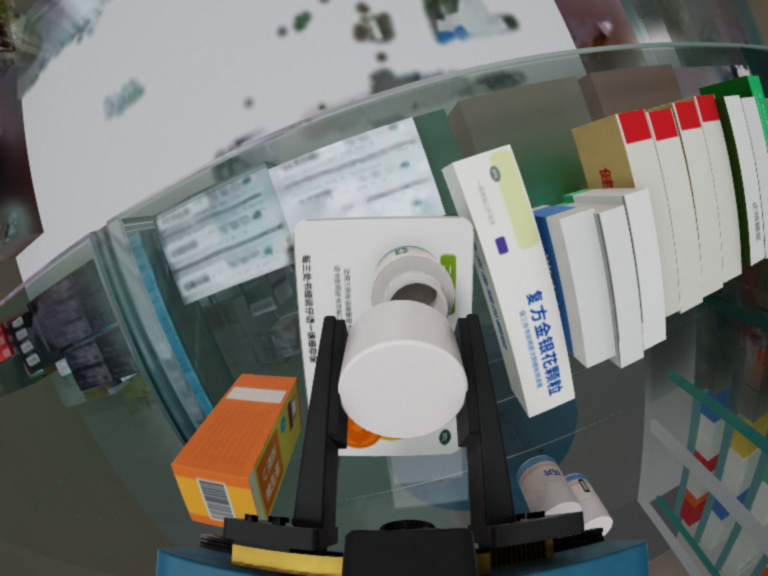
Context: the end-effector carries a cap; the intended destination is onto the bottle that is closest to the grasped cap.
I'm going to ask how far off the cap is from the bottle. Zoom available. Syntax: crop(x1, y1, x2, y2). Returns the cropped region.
crop(280, 250, 490, 460)
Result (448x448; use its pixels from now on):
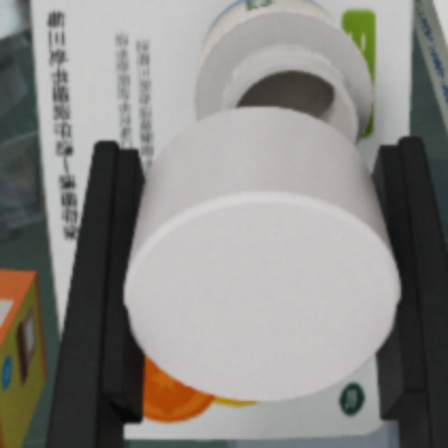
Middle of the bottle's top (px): (291, 129)
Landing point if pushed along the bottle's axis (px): (255, 170)

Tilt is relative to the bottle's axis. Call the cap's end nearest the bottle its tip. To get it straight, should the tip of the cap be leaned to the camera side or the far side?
Lean it 11° to the far side.

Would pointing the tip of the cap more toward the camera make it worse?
Yes

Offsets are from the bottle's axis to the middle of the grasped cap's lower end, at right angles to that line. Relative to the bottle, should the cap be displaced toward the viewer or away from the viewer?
Toward the viewer

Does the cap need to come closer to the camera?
Yes.
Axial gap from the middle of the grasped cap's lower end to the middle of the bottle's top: 20.7 mm
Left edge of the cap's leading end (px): (144, 225)
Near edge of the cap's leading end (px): (238, 107)
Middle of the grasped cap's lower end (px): (258, 210)

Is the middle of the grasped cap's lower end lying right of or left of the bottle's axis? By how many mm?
Left, 8.3 mm

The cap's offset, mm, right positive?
-8.3 mm

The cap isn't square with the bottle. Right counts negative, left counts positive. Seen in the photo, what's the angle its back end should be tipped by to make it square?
-2°

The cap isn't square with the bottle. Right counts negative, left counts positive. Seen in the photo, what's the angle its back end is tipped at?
2°
